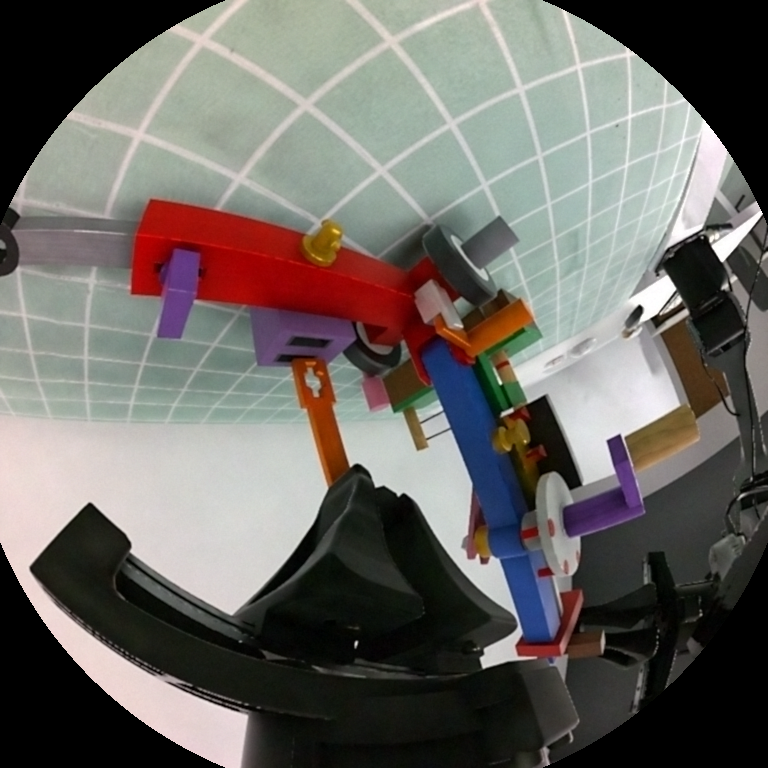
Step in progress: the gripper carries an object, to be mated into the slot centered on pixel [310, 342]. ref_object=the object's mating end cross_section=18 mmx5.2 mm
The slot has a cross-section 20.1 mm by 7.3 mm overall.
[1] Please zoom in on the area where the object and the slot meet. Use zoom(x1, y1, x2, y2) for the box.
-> zoom(190, 300, 400, 510)
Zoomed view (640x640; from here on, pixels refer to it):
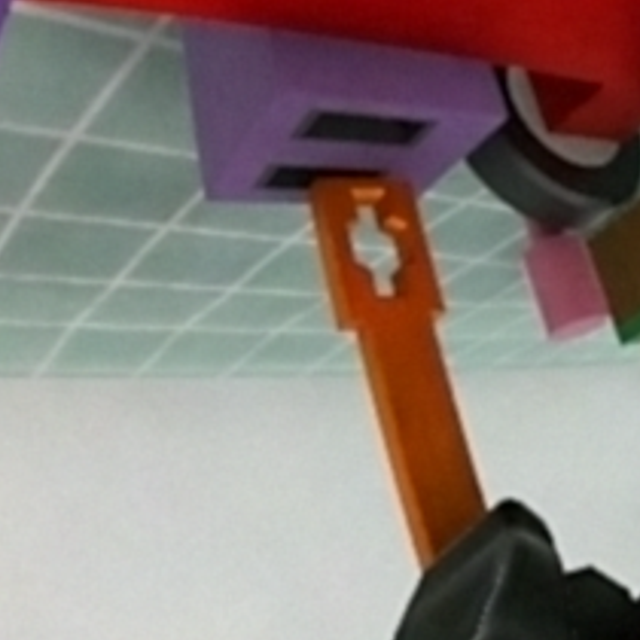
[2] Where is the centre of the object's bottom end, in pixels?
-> x=359, y=185
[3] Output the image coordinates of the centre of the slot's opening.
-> x=366, y=129
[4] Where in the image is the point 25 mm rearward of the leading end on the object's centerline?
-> x=393, y=322
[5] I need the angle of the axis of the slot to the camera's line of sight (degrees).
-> 61°
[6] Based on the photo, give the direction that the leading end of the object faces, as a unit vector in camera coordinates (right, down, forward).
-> [-0.31, -0.90, 0.31]
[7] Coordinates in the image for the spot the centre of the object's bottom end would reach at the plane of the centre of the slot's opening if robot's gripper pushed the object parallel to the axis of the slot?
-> x=356, y=171
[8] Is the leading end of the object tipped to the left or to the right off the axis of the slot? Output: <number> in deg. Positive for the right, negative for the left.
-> 1
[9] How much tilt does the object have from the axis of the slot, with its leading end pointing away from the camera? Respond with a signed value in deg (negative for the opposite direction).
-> 1
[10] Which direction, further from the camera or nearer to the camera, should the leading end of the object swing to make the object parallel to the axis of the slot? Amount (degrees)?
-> nearer, 1°
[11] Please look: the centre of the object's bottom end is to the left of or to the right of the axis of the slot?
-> left
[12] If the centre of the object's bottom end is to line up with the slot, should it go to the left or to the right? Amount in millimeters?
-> right, 3 mm
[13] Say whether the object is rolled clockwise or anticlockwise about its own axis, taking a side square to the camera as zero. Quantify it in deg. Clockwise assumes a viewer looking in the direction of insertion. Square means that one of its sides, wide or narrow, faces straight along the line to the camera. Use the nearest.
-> clockwise, 30°
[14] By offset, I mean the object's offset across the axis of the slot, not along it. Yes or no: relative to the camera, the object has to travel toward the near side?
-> Yes
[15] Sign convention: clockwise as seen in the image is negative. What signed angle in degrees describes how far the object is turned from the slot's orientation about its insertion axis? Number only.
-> 5
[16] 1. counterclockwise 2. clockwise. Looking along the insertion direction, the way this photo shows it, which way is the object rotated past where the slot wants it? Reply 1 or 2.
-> 1
